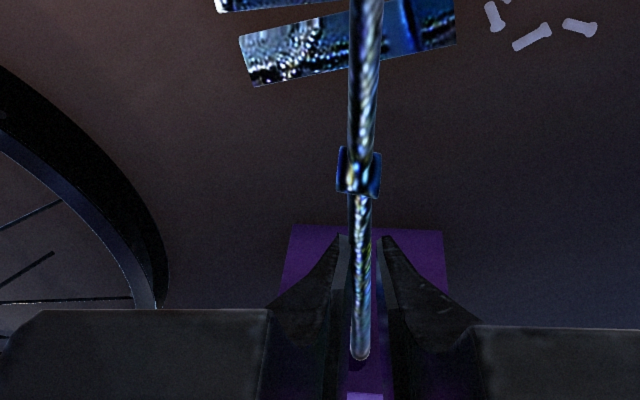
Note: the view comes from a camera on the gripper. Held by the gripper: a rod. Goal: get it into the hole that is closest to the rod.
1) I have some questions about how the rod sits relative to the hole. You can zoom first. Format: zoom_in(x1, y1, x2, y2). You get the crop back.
zoom_in(310, 290, 410, 390)
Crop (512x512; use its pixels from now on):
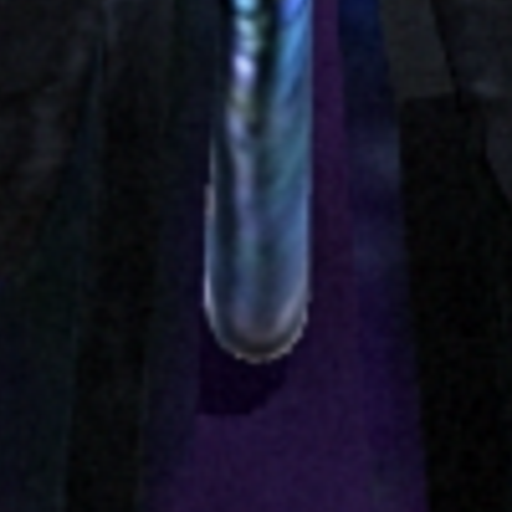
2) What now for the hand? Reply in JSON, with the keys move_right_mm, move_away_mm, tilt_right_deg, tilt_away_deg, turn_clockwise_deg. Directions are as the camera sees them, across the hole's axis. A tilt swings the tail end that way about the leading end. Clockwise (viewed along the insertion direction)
{"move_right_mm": -2.7, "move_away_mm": -1.6, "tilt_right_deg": -1, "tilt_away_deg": 0, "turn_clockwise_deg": 0}
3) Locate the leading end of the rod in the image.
(256, 305)
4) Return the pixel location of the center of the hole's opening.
(221, 341)
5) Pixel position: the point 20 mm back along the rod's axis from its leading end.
(262, 168)
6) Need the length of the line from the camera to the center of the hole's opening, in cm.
19.3 cm
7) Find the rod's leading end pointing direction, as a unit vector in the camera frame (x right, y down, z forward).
[0.04, 0.71, 0.70]
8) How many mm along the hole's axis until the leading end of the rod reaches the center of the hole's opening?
2.7 mm
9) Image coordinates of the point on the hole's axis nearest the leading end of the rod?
(221, 324)
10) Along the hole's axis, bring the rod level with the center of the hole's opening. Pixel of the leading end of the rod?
(256, 323)
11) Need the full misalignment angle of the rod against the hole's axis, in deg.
1
